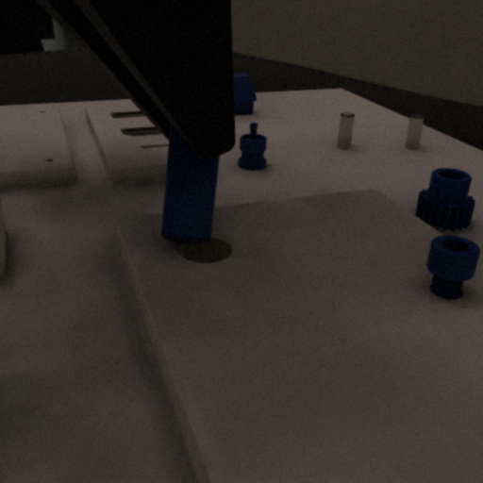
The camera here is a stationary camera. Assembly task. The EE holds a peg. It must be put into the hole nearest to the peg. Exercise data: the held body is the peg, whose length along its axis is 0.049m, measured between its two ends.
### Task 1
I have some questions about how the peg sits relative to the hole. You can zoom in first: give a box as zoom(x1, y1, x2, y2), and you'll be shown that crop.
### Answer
zoom(110, 140, 280, 310)
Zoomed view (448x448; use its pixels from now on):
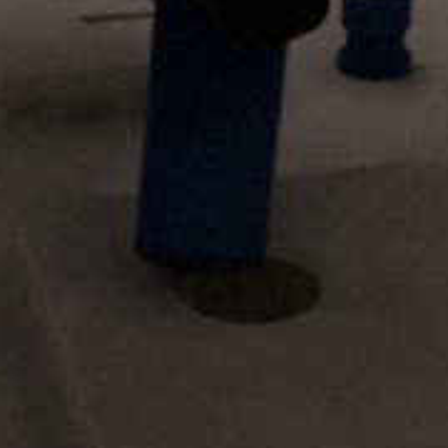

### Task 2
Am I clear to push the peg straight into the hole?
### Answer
Not yet. Tilt the peg's back end 6° left and 15° toward the camera, pivoting on its bottom. Shift the peg 6 mm right and 3 mm toward the camera. Then guide it straight in.

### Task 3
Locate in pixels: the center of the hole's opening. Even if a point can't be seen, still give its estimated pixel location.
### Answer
(251, 288)

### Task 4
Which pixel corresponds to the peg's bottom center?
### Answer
(199, 259)

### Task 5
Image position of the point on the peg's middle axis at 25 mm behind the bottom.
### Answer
(219, 54)

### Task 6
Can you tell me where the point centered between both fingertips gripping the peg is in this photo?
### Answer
(243, 33)

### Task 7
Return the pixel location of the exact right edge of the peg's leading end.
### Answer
(265, 266)

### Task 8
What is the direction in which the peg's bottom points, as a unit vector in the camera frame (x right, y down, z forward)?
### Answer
[-0.11, 0.97, 0.20]

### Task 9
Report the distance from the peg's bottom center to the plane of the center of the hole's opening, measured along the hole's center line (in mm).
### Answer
2 mm

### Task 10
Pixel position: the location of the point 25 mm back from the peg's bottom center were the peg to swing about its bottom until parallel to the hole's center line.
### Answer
(195, 65)

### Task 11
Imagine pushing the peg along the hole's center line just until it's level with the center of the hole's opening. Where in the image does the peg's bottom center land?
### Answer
(199, 277)

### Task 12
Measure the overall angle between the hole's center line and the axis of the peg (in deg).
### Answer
16°
